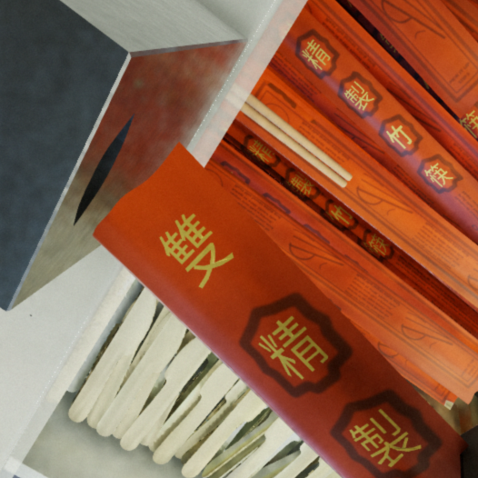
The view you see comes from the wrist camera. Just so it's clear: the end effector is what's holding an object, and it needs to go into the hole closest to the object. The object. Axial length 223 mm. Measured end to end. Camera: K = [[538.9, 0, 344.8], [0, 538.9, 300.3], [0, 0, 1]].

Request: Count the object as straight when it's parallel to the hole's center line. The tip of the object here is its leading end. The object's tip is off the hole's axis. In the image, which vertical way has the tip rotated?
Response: Up
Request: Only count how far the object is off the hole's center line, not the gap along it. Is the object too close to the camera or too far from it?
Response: Too close
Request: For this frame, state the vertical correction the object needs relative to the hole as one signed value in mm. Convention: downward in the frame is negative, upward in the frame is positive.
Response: -1 mm
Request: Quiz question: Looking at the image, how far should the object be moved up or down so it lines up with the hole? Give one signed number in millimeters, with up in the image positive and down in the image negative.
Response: -1 mm
